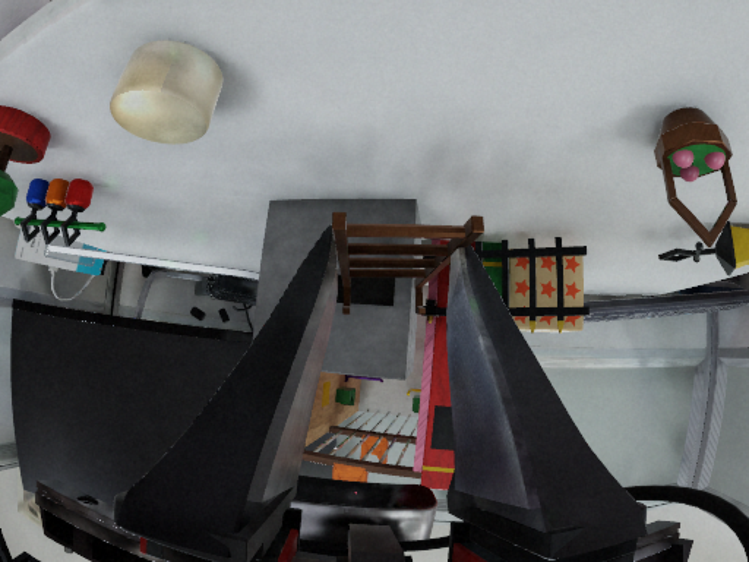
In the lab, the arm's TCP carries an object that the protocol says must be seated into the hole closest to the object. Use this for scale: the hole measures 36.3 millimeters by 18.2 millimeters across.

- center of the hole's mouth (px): (356, 284)
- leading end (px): (382, 296)
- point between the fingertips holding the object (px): (401, 237)
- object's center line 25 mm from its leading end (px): (387, 287)
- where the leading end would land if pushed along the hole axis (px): (386, 299)
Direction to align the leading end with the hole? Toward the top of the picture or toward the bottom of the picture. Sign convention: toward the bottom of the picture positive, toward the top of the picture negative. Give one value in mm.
-7.3
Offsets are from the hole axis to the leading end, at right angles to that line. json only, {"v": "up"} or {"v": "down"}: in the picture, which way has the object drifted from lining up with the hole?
{"v": "down"}
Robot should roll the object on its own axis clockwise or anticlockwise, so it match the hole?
clockwise
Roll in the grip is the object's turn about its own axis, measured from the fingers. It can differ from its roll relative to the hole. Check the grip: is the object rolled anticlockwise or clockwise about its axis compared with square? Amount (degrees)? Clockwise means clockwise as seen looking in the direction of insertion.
5.0° anticlockwise
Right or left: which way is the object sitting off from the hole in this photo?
right
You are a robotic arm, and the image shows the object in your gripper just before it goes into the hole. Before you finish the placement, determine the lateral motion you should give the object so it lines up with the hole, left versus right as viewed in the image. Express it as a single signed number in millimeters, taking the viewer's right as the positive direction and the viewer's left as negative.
-14.2 mm
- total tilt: 13.1°
